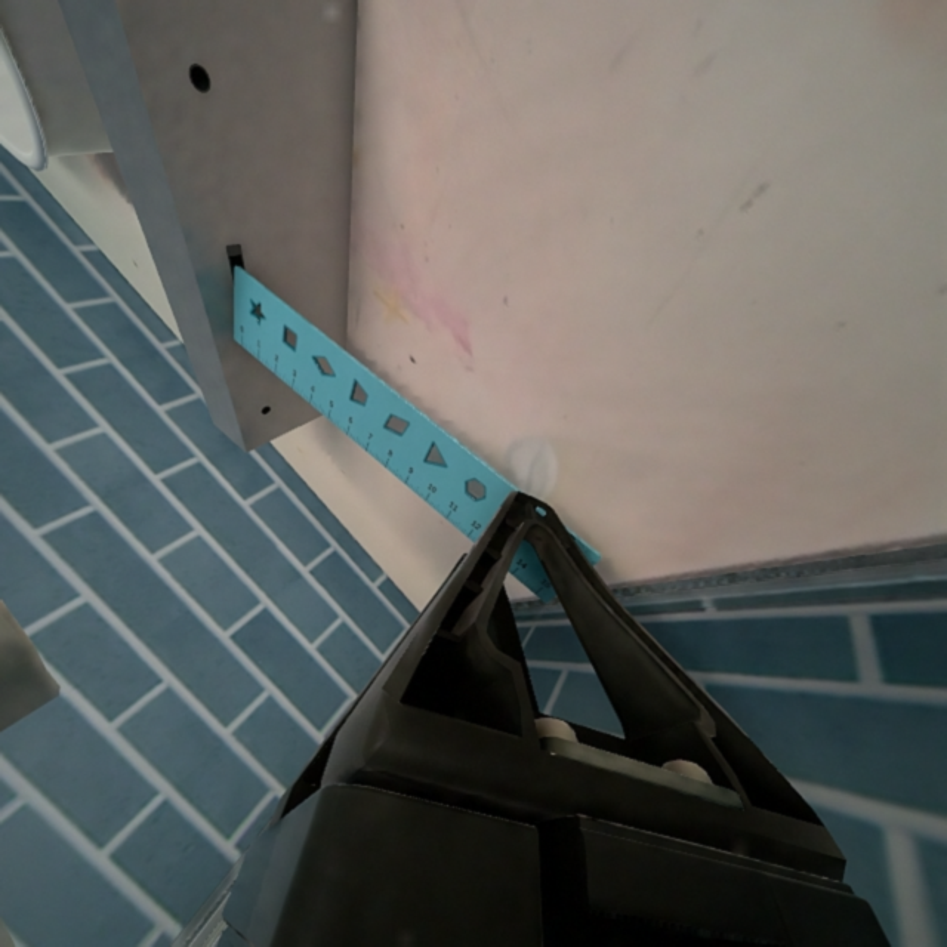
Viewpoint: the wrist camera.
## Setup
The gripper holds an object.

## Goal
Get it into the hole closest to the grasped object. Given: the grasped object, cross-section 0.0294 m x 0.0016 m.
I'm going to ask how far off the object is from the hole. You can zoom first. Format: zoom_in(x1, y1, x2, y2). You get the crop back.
zoom_in(150, 190, 420, 460)
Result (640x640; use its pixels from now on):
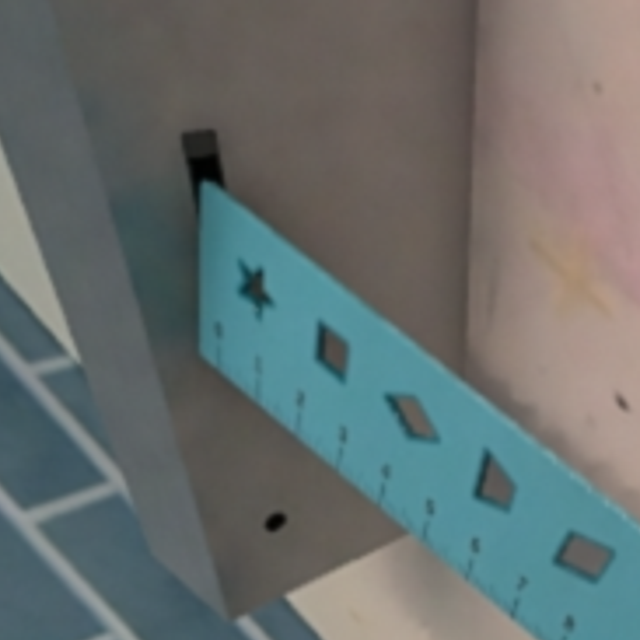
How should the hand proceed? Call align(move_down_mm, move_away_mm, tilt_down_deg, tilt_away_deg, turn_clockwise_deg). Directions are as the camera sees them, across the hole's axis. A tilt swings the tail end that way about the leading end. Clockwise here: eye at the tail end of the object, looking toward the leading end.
align(-3.6, 2.2, -1, -1, -12)
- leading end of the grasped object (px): (204, 272)
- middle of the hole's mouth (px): (223, 258)
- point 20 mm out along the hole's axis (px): (304, 323)
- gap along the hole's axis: 1.5 mm
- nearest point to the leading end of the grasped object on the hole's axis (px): (228, 263)
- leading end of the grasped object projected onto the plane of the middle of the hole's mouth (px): (198, 267)
